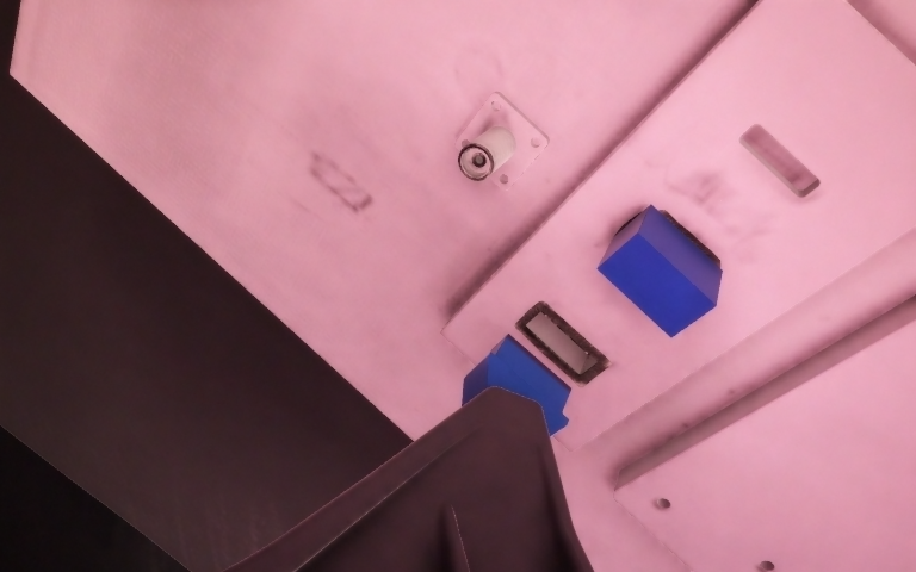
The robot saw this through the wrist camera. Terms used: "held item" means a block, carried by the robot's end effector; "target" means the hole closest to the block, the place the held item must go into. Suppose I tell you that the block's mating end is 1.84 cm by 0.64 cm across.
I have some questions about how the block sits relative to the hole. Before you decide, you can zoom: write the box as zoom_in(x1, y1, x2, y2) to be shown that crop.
zoom_in(410, 220, 670, 480)
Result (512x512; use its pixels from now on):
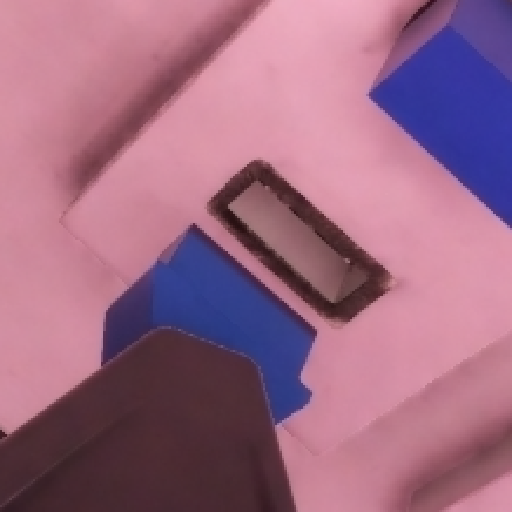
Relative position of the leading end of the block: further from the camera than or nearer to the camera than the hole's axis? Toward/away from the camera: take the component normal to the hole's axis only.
Nearer
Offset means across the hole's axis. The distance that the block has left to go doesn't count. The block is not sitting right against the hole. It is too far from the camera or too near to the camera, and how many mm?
Too near to the camera, by 6.6 mm.
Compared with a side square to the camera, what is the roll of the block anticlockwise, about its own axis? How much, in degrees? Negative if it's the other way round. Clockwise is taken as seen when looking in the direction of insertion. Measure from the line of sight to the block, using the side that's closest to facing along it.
-17.4
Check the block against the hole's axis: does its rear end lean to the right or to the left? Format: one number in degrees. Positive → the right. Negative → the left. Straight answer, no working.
1.4
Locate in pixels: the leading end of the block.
(238, 292)
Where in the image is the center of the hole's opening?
(296, 244)
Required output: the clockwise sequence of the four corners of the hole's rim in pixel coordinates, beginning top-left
(223, 208), (258, 177), (371, 280), (333, 309)
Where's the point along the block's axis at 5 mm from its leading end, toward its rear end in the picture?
(225, 318)
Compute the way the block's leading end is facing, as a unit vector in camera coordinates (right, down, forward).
[0.38, -0.47, 0.80]
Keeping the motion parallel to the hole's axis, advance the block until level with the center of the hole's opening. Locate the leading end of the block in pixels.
(293, 194)
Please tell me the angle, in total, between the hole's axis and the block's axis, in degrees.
1.4
